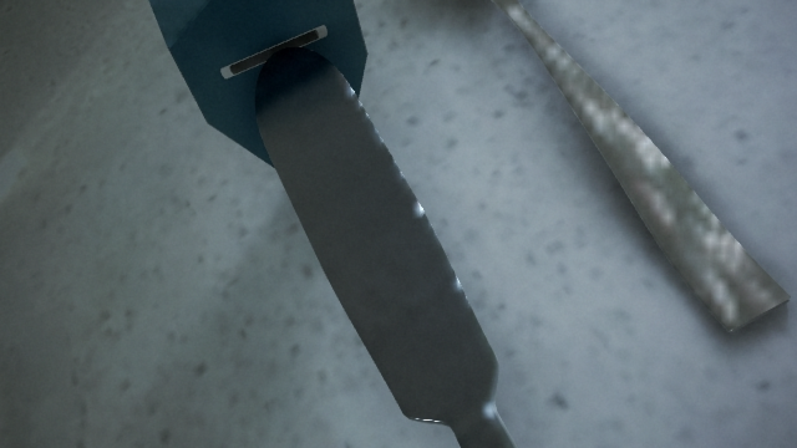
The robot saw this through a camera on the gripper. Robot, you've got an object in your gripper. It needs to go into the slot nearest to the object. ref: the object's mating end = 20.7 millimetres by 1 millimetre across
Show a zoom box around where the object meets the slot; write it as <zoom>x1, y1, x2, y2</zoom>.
<zoom>80, 0, 410, 330</zoom>
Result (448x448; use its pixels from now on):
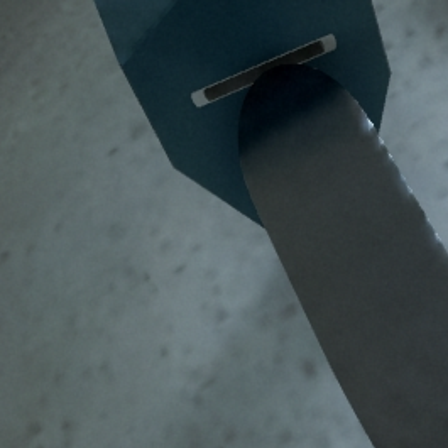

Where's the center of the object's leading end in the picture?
(265, 73)

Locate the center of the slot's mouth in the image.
(264, 70)

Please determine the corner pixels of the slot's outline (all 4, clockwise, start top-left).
(202, 90), (321, 39), (326, 51), (207, 102)

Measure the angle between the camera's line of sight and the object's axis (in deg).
43.4

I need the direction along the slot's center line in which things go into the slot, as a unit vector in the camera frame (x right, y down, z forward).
[-0.39, -0.70, 0.60]

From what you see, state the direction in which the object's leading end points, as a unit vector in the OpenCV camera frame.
[-0.41, -0.74, 0.54]

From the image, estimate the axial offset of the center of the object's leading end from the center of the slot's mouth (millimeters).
1.0

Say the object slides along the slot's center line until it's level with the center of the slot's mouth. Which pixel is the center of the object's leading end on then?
(263, 70)

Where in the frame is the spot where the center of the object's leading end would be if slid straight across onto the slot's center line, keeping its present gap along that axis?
(266, 74)

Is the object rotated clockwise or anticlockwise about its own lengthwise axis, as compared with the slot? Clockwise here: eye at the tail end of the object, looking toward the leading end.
anticlockwise

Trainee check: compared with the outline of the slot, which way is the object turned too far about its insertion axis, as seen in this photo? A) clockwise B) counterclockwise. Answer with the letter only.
B

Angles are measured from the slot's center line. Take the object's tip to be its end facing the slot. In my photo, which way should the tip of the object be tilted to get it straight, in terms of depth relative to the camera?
Away from the camera

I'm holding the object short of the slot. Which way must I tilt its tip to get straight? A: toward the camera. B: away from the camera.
B
